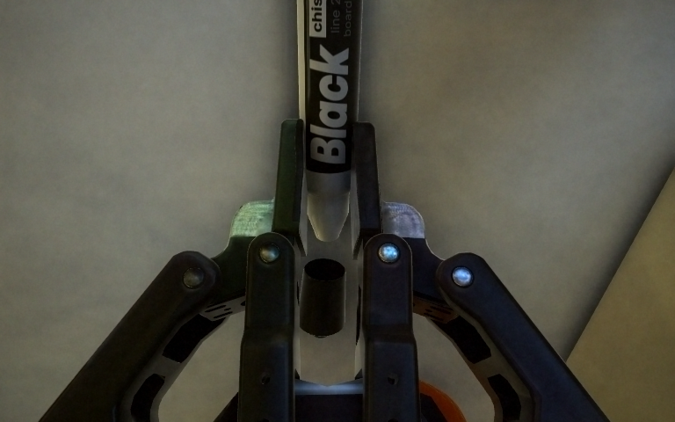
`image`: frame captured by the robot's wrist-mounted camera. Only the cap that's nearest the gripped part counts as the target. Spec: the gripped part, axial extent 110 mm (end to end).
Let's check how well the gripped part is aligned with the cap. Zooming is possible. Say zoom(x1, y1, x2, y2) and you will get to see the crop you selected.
zoom(200, 80, 420, 300)
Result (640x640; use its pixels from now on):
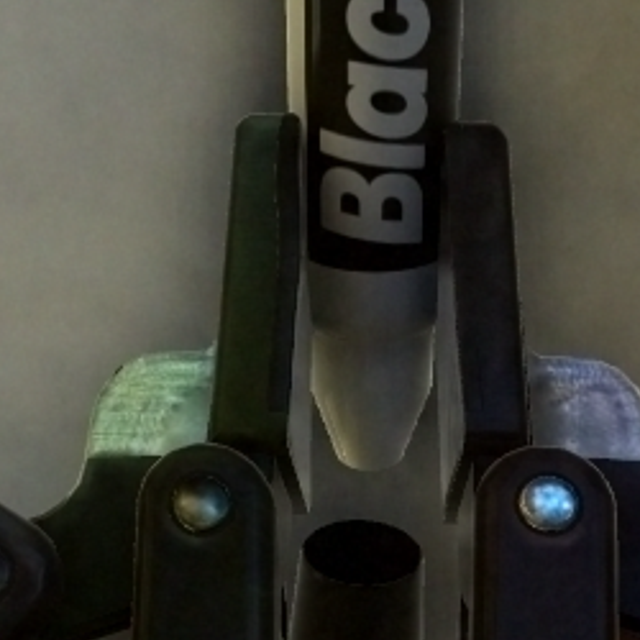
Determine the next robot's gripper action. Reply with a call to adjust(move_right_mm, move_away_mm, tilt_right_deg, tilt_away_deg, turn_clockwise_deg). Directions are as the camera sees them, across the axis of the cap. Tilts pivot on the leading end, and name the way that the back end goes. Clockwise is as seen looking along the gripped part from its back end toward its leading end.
adjust(-0.1, 0.4, 3, 3, 0)
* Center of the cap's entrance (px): (362,551)
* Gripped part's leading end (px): (370,452)
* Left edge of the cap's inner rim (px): (304,547)
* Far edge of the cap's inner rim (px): (364,520)
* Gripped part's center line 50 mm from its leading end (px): (374,39)
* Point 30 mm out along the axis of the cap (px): (378,334)
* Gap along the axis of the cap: 14.5 mm
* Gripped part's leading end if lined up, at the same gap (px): (369,450)
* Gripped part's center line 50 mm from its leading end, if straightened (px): (400,34)
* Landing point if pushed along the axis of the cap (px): (362,553)
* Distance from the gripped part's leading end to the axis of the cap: 0.4 mm
